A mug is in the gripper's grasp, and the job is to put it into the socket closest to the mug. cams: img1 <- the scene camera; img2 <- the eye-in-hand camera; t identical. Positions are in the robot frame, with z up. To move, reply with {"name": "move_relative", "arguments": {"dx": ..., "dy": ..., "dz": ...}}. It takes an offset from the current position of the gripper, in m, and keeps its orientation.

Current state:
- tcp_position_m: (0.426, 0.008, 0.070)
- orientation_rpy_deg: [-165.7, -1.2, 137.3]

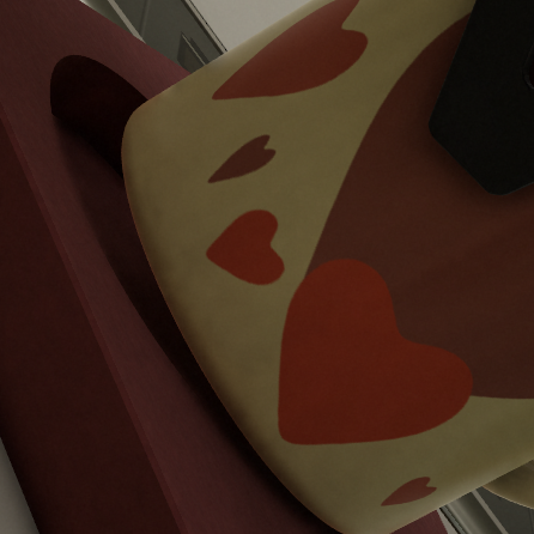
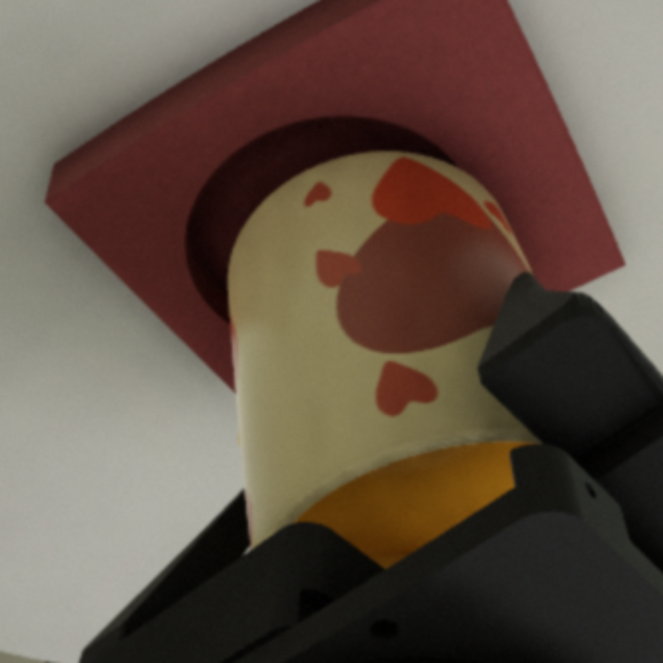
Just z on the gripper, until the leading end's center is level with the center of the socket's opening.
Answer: {"name": "move_relative", "arguments": {"dx": 0.000, "dy": 0.000, "dz": -0.002}}
